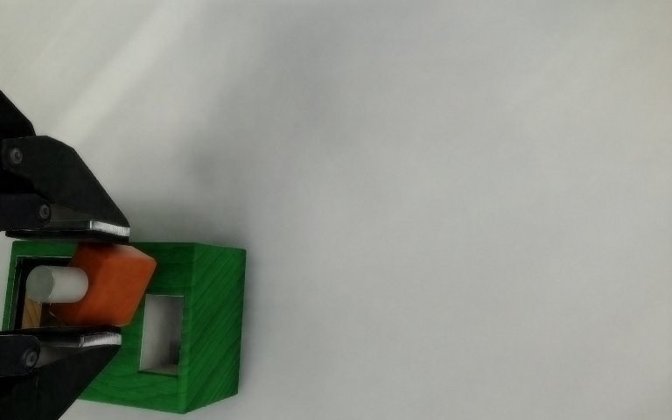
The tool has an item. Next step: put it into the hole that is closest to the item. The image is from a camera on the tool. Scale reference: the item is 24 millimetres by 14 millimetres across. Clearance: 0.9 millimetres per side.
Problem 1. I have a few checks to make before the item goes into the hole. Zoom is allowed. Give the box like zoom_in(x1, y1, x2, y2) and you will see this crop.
zoom_in(0, 130, 290, 420)
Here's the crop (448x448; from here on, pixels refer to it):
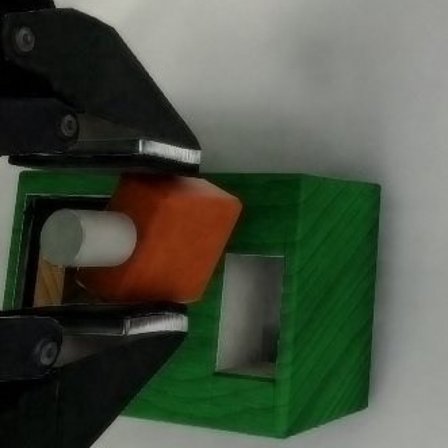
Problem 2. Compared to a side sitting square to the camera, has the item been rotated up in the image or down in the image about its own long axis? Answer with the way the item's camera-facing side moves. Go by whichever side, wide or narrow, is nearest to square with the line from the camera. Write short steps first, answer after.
Across its leading end, its midline runs from [180, 289] to [225, 191]
Square to the camera, that would run from [198, 294] to [207, 186]
So it's rolled about 25° down in the image
So: Down
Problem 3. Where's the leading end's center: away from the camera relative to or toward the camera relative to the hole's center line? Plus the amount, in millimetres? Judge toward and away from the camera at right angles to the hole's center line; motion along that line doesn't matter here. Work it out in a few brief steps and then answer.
Leading end at [203, 240], hole at [247, 314]
Gap along the axis ≈ 9.5 mm
Pushed straight in, it lands at [233, 240]
Its miss has a component of 15.0 px away from the camera
Scale that way ≈ 3.69 px/mm
Offset = 15.0 / 3.69 = 4.1 mm
So: Away, 4.1 mm
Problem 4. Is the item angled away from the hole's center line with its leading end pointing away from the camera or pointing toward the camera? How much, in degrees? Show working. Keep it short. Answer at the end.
If it were straight, the item would be seen about 42° from end-on
It's seen about 39° from end-on
Its rear end leans 42 - 39 = 3° toward the camera, so its leading end points away from the camera
So: Away, 3°
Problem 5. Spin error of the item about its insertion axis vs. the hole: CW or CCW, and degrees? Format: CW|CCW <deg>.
CW 24
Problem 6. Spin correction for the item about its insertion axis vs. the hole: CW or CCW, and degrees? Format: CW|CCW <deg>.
CCW 24
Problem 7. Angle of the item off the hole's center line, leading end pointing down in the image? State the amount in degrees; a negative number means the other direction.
0
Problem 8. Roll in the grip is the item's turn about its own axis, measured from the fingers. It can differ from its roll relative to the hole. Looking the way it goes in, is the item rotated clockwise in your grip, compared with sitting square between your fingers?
Yes
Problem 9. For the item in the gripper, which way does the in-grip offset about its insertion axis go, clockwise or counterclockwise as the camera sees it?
clockwise
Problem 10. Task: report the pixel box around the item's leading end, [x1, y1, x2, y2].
[159, 179, 248, 303]
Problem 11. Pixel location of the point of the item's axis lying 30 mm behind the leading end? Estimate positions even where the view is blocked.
[89, 238]
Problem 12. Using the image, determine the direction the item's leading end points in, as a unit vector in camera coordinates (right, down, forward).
[0.30, 0.15, 0.94]
